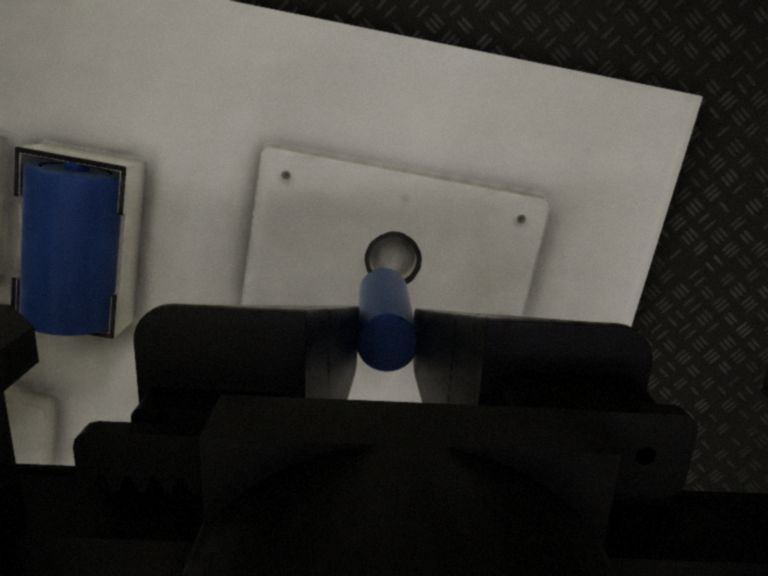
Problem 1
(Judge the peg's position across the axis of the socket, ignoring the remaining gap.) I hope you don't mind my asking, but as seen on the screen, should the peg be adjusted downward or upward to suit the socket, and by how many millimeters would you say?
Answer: Upward, 2.2 mm

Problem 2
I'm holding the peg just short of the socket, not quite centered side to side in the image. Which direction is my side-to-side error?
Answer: Leftward.

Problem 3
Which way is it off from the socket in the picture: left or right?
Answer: Left
